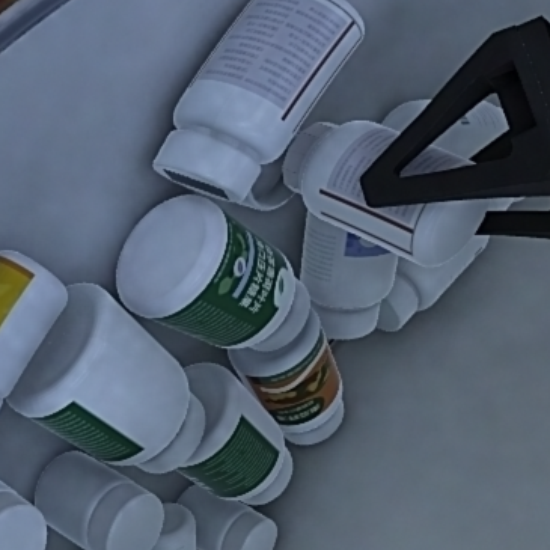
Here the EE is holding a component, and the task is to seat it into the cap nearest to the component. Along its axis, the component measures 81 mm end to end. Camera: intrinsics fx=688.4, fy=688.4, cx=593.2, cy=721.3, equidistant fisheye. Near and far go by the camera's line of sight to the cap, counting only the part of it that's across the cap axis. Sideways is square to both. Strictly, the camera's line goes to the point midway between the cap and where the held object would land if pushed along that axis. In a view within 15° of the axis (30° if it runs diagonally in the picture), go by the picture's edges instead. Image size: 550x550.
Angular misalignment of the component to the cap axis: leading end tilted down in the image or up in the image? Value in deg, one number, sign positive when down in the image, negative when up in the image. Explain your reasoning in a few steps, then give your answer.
Leading end at (310, 156)
50 mm back along its center line: (399, 192)
If it were straight, that would be at (403, 181)
The difference has a component of 11.7 px down in the image
At about 2.38 px/mm, that's 11.7 / 2.38 = 4.9 mm
Its tail end leans asin(4.9 / 50) = 6° that way, so its leading end points up in the image
Answer: -6
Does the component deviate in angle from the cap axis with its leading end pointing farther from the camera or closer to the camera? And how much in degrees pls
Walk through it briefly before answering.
Leading end at (310, 156)
50 mm back along its center line: (399, 192)
If it were straight, that would be at (403, 181)
The difference has a component of 1.2 px farther from the camera
At about 1.25 px/mm, that's 1.2 / 1.25 = 1.0 mm
Its tail end leans asin(1.0 / 50) = 1° that way, so its leading end points closer to the camera
Answer: closer, 1 deg
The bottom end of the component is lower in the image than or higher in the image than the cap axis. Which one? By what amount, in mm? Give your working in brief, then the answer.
Leading end at (310, 156), cap at (280, 169)
Gap along the axis ≈ 9.3 mm
Pushed straight in, it lands at (295, 152)
Its miss has a component of 19.6 px up in the image
Scale that way ≈ 2.22 px/mm
Offset = 19.6 / 2.22 = 8.8 mm
Answer: higher, 8.8 mm
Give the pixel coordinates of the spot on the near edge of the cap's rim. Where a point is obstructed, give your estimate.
(253, 164)
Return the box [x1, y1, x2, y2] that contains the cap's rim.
[250, 131, 307, 206]
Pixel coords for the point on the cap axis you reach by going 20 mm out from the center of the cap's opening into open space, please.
(314, 177)
